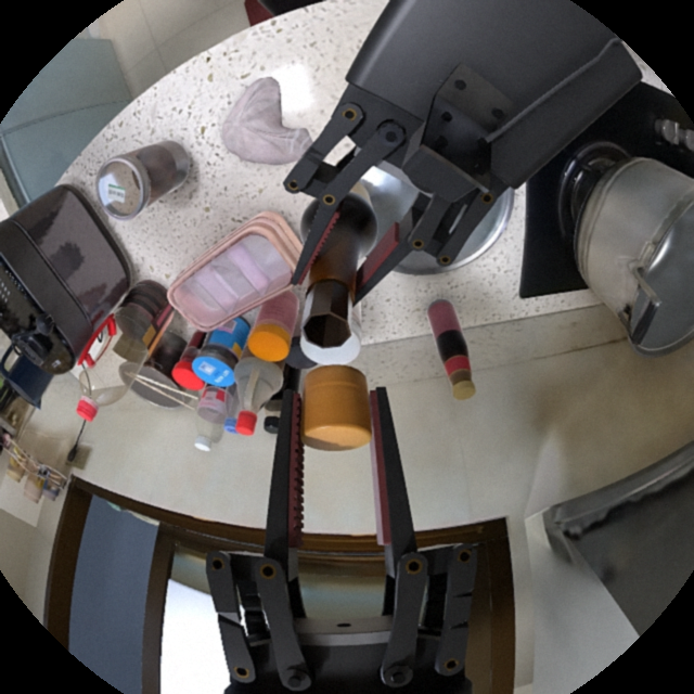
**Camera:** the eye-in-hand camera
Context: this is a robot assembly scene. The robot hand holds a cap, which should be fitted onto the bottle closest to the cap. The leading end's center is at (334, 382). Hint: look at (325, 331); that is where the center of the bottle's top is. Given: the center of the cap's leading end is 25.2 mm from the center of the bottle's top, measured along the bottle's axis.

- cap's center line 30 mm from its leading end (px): (336, 436)
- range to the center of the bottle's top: 15.6 cm
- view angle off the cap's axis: 57.9°
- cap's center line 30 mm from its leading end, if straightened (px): (331, 434)
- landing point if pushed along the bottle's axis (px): (337, 347)

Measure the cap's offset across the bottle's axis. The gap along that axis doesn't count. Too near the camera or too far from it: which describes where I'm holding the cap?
Too far from it.

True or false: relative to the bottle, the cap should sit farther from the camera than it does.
False

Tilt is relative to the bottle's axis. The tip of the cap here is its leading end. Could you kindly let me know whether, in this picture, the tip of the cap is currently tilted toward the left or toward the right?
The tip is tilted toward the left.

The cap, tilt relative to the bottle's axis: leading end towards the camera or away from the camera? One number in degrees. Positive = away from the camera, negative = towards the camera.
-3.7
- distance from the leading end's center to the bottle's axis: 13.7 mm
